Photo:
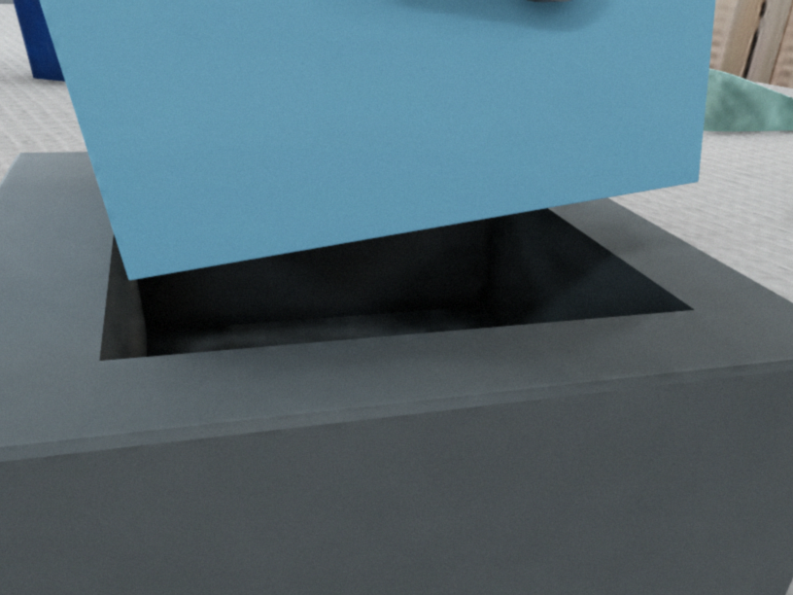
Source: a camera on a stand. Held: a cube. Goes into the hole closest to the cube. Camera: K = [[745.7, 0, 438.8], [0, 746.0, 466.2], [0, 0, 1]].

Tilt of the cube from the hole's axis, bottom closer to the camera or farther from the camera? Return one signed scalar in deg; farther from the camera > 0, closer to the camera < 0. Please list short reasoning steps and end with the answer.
Bottom at (369, 178)
10 mm back along its center line: (356, 77)
If it were straight, that would be at (369, 77)
The difference has a component of 0.7 px farther from the camera
At about 1.34 px/mm, that's 0.7 / 1.34 = 0.5 mm
Its top leans asin(0.5 / 10) = 3° that way, so its bottom points closer to the camera
So: -3
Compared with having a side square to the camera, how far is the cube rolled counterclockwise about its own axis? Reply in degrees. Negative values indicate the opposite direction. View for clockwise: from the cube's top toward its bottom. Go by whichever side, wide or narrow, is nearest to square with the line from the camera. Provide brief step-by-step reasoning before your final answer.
Across its bottom, its midline runs from (133, 214) to (574, 146)
Square to the camera, that would run from (140, 203) to (592, 153)
So it's rolled about 12° counterclockwise
So: 12
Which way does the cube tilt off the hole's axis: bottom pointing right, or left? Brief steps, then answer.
Bottom at (369, 178)
10 mm back along its center line: (356, 77)
If it were straight, that would be at (369, 77)
The difference has a component of 12.8 px left
At about 9.72 px/mm, that's 12.8 / 9.72 = 1.3 mm
Its top leans asin(1.3 / 10) = 7° that way, so its bottom points right
So: right
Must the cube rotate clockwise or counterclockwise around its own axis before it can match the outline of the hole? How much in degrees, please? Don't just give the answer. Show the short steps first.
Across its bottom, its midline runs from (133, 214) to (574, 146)
Matched to the hole, that would run from (133, 213) to (576, 147)
So it's rolled about 1° counterclockwise
So: 1 degree clockwise
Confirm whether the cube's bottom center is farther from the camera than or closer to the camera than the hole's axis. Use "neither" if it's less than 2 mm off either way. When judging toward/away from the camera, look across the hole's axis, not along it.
neither
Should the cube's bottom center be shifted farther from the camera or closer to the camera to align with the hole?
closer
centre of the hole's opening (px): (364, 236)
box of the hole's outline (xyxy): [97, 173, 698, 360]
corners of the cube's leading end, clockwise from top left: (137, 175), (495, 124), (702, 181), (128, 281)
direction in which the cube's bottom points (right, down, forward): [0.09, 0.84, 0.53]
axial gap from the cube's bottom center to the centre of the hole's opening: 6.3 mm
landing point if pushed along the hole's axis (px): (369, 234)
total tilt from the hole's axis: 8 degrees
